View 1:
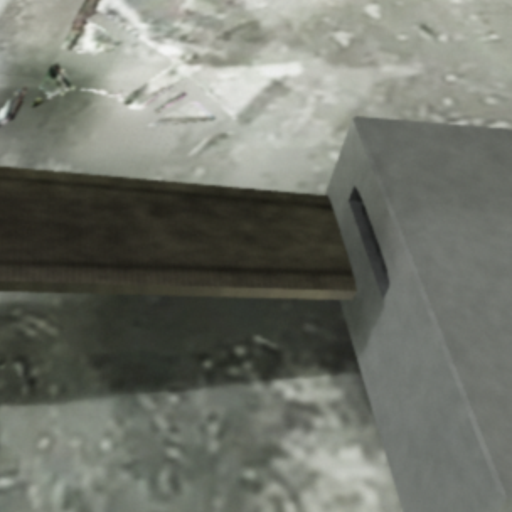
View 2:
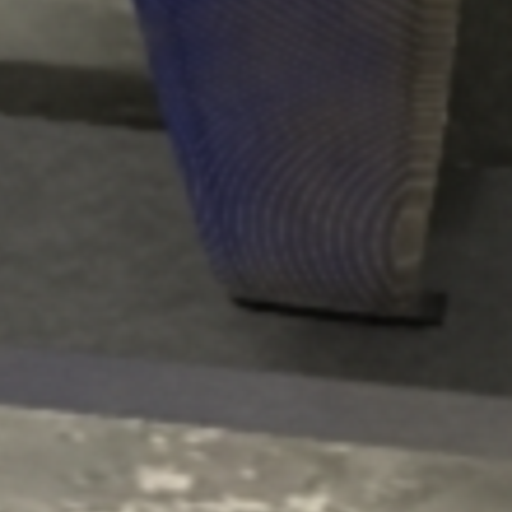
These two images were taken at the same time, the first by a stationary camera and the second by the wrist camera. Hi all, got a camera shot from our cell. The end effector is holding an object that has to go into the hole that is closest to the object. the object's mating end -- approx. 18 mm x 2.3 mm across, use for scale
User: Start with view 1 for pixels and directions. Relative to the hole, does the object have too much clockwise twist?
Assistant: Yes.

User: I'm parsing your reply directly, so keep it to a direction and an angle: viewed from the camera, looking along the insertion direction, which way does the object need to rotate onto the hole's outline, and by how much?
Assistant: counterclockwise 2.8°

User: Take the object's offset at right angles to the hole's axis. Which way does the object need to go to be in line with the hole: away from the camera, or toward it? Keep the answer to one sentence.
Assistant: It needs to go away from the camera.

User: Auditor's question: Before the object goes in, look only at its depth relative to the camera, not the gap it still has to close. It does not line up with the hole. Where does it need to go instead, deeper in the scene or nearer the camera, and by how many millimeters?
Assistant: Deeper in the scene, 2 mm

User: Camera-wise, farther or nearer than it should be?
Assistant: Nearer

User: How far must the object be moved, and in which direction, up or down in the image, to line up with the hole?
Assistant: 1 mm up
